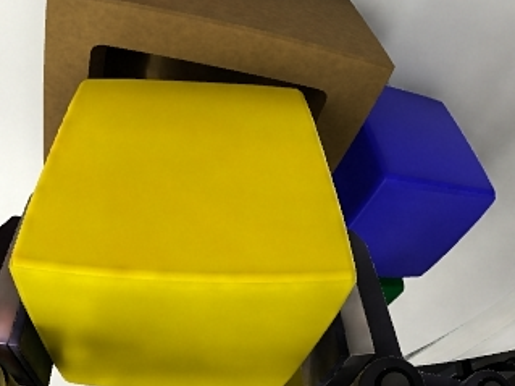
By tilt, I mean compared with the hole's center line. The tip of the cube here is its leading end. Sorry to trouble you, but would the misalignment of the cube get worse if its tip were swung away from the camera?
Yes
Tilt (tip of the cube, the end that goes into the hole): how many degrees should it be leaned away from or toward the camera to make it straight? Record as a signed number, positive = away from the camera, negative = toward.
-3°
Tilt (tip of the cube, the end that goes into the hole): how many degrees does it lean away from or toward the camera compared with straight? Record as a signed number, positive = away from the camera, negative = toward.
3°
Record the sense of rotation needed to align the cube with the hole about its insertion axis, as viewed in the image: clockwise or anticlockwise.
clockwise
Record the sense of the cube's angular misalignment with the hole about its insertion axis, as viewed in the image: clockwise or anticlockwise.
anticlockwise
